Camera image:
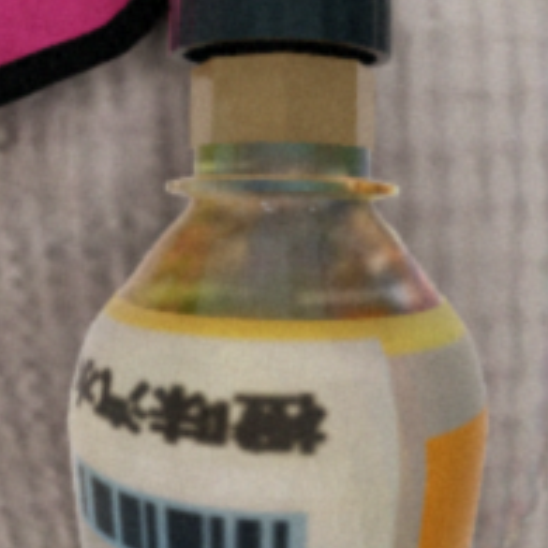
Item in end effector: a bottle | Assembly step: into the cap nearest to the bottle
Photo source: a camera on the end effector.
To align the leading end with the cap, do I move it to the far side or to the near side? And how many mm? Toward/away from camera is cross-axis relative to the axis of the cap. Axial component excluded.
Can't tell exactly from this view: somewhere between 2.0 mm to the near side and 10.0 mm to the far side. I'd look again from closer, or from another side.
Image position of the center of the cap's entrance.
[280, 57]
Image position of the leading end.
[283, 70]
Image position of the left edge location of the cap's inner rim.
[183, 57]
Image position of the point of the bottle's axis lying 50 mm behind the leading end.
[278, 408]
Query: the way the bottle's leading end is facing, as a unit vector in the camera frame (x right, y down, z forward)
[0.01, -0.96, -0.26]
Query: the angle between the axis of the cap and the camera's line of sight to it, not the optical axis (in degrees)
81°
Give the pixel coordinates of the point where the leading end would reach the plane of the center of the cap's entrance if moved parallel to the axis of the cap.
[283, 57]
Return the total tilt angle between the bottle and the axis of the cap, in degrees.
2°
